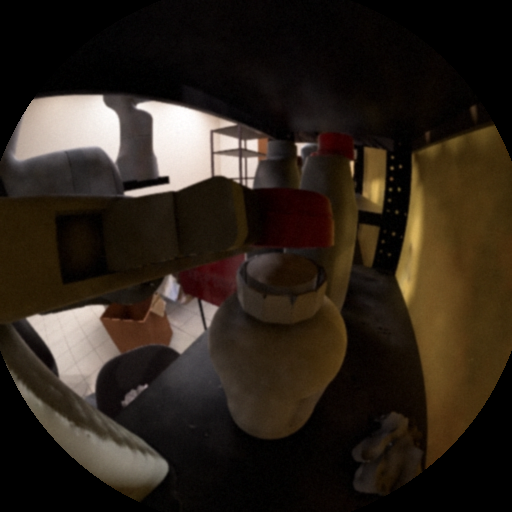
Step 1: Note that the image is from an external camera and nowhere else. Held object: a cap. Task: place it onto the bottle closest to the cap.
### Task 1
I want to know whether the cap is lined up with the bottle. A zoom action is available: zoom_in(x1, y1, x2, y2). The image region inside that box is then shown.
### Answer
zoom_in(180, 180, 370, 370)
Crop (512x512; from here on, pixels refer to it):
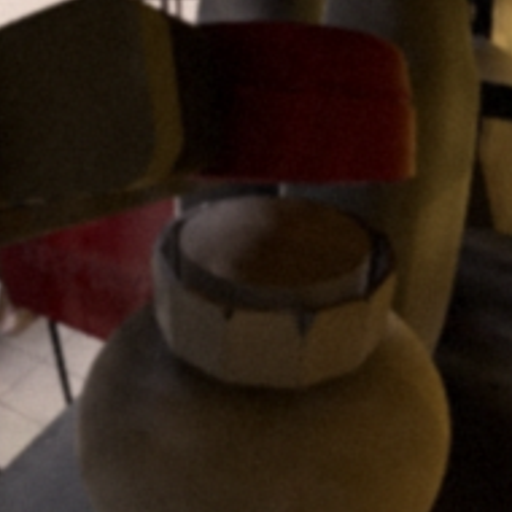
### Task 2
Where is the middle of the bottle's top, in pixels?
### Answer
x=275, y=234
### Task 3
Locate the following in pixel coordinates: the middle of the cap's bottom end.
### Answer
x=265, y=168
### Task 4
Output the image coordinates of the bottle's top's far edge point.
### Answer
x=276, y=197
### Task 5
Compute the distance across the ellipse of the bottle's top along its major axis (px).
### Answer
190 px
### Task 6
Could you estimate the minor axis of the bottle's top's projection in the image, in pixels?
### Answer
88 px
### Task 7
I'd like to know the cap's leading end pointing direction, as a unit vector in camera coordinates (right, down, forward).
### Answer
[-0.02, 0.99, 0.15]
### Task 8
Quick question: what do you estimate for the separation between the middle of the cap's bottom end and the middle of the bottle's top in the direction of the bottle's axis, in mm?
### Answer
11.5 mm
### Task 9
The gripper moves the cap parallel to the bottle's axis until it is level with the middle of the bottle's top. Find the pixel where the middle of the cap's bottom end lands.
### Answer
x=262, y=235
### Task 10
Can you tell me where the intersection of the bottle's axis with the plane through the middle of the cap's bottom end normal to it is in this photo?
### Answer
x=278, y=167
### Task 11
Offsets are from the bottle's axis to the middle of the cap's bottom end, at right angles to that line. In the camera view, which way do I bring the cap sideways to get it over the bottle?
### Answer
To the right
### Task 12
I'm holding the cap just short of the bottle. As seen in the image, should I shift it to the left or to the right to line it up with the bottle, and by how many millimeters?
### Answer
To the right, 2.0 mm
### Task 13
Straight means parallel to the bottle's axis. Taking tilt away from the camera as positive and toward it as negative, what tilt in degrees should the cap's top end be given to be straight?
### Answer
-15°
